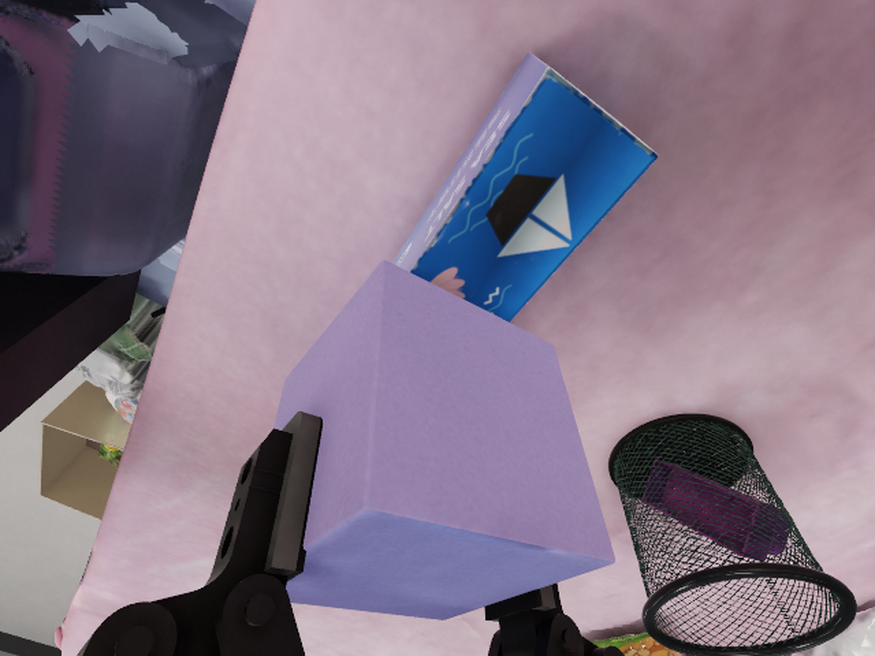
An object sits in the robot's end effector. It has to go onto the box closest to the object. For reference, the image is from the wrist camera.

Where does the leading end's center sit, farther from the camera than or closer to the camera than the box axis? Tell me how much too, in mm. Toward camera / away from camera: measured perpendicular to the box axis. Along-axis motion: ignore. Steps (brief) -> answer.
Leading end at (417, 362), box at (424, 344)
Gap along the axis ≈ 24.4 mm
Pushed straight on, it lands at (424, 323)
Its miss has a component of 20.5 px closer to the camera
Scale that way ≈ 1.97 px/mm
Offset = 20.5 / 1.97 = 10.4 mm
=> closer, 10.4 mm
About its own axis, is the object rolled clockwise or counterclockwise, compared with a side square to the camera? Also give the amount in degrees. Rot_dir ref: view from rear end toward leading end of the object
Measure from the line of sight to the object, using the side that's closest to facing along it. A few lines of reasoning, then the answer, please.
Across its leading end, its midline runs from (328, 324) to (489, 393)
Square to the camera, that would run from (319, 362) to (512, 361)
So it's rolled about 35° clockwise
=> clockwise, 35 degrees
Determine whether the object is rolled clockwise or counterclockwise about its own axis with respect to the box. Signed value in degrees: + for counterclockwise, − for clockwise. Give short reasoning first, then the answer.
Across its leading end, its midline runs from (328, 324) to (489, 393)
Matched to the box, that would run from (324, 329) to (494, 389)
So it's rolled about 5° clockwise
=> -5
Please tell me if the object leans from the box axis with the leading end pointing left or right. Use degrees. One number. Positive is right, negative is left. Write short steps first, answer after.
Leading end at (417, 362)
50 mm back along its center line: (417, 500)
If it were straight, that would be at (394, 480)
The difference has a component of 27.2 px right
At about 3.64 px/mm, that's 27.2 / 3.64 = 7.5 mm
Its rear end leans asin(7.5 / 50) = 9° that way, so its leading end points left
=> -9
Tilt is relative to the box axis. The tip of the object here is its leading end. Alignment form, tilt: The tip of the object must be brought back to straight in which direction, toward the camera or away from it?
The tip must be brought back 11° away from the camera.
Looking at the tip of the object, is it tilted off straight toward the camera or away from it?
Toward
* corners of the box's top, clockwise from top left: (546, 65), (663, 156), (362, 487), (285, 453)
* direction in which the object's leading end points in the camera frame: [-0.03, -0.73, 0.68]
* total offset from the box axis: 10.5 mm
